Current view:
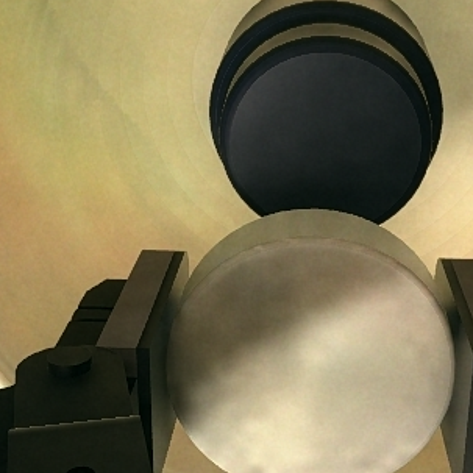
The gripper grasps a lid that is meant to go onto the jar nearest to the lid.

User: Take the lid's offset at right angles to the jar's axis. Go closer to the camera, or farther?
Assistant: Closer.

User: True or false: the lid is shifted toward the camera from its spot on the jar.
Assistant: False

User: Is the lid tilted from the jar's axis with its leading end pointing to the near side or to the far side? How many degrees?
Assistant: far side, 6°

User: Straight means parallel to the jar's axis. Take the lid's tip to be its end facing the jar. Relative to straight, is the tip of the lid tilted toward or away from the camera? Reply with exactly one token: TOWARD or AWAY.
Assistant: AWAY

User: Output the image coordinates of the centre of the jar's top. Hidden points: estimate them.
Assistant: [326, 146]

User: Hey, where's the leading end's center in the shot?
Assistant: [311, 335]

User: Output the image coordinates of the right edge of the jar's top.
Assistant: [433, 148]

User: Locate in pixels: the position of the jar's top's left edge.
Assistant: [218, 143]

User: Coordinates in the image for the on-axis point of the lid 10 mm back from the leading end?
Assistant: [311, 366]

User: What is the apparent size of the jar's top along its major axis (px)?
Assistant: 213 px

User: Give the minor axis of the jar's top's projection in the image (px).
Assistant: 196 px

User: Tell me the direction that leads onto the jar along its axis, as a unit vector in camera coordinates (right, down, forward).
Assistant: [-0.02, -0.47, 0.88]

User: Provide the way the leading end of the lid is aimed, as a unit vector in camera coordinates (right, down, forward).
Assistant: [-0.03, -0.37, 0.93]

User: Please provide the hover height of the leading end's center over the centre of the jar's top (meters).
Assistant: 0.0234 m

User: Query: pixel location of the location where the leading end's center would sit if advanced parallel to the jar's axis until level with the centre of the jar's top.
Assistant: [313, 262]

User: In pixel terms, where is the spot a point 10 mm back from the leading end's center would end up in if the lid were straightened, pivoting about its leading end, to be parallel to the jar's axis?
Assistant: [310, 373]

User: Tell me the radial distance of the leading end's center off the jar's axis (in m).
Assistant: 0.0210 m
